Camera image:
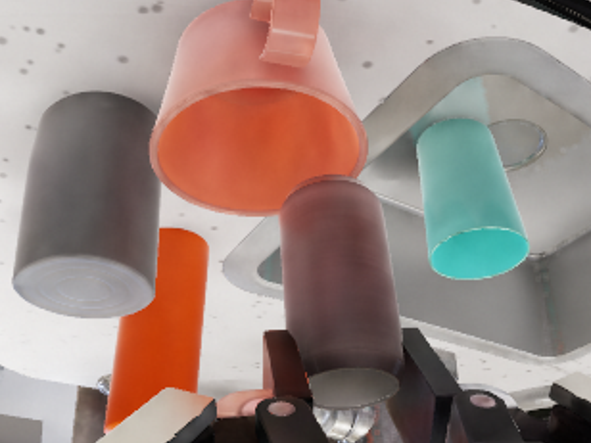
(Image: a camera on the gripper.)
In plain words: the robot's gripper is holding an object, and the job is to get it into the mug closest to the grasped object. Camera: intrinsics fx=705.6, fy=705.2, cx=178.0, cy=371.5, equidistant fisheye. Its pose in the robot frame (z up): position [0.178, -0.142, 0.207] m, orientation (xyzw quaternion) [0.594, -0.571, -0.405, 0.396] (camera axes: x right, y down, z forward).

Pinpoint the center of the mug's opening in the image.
(259, 157)
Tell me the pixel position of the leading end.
(329, 203)
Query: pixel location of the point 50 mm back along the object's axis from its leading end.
(347, 373)
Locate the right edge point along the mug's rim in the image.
(360, 152)
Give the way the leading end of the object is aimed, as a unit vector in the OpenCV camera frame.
[0.03, -0.90, 0.44]
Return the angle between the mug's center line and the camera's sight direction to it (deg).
51.7°
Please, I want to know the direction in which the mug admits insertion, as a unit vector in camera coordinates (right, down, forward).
[0.03, -0.93, 0.36]
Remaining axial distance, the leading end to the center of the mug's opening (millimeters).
11.1 mm
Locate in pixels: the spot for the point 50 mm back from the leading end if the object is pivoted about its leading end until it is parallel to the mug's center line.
(342, 381)
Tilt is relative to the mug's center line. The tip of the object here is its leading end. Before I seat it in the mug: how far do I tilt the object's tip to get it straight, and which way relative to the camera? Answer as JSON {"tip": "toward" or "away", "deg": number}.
{"tip": "toward", "deg": 5.4}
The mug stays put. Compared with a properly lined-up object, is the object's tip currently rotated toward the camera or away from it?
The tip is rotated 5.4° away from the camera.
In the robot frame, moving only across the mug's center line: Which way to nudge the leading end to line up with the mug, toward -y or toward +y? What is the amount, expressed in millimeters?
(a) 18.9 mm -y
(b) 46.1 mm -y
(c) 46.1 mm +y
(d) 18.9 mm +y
d
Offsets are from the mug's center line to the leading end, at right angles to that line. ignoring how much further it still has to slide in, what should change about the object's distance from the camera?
make it closer
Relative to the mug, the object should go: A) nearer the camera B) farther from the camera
A
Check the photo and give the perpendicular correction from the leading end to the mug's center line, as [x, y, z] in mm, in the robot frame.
[3.7, 18.9, 0.0]
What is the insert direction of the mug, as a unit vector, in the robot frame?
[0.00, 0.00, -1.00]
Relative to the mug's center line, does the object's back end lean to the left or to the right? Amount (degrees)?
right, 1.0°
